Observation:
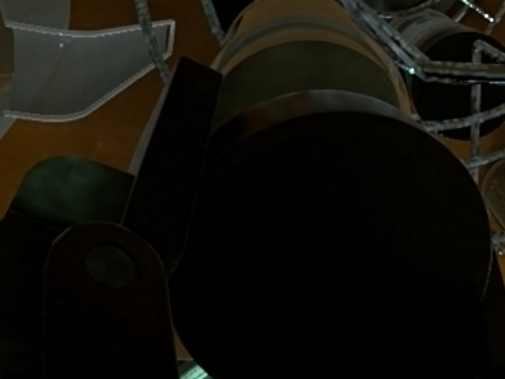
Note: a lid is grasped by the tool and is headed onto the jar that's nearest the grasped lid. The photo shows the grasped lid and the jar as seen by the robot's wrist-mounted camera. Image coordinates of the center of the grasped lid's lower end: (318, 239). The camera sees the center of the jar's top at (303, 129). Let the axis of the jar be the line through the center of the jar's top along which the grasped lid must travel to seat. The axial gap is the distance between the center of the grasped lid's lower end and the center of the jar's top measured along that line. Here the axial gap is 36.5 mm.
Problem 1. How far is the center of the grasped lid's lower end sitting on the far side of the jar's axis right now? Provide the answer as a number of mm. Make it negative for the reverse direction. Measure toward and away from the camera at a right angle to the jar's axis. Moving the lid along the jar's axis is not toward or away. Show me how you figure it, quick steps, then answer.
Leading end at (318, 239), jar at (303, 129)
Gap along the axis ≈ 36.5 mm
Pushed straight on, it lands at (306, 156)
Its miss has a component of 26.6 px away from the camera
Scale that way ≈ 4.78 px/mm
Offset = 26.6 / 4.78 = 5.6 mm
So: 5.6
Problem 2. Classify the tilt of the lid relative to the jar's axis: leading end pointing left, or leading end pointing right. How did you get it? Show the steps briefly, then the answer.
Leading end at (318, 239)
10 mm back along its center line: (332, 271)
If it were straight, that would be at (323, 274)
The difference has a component of 9.4 px right
At about 7.52 px/mm, that's 9.4 / 7.52 = 1.3 mm
Its tail end leans asin(1.3 / 10) = 7° that way, so its leading end points left
So: left
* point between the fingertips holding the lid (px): (314, 167)
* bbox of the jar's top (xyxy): [210, 36, 396, 215]
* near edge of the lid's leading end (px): (298, 91)
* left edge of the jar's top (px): (210, 142)
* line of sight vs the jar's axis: 17°
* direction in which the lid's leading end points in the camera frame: [-0.27, -0.36, 0.89]
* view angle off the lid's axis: 28°
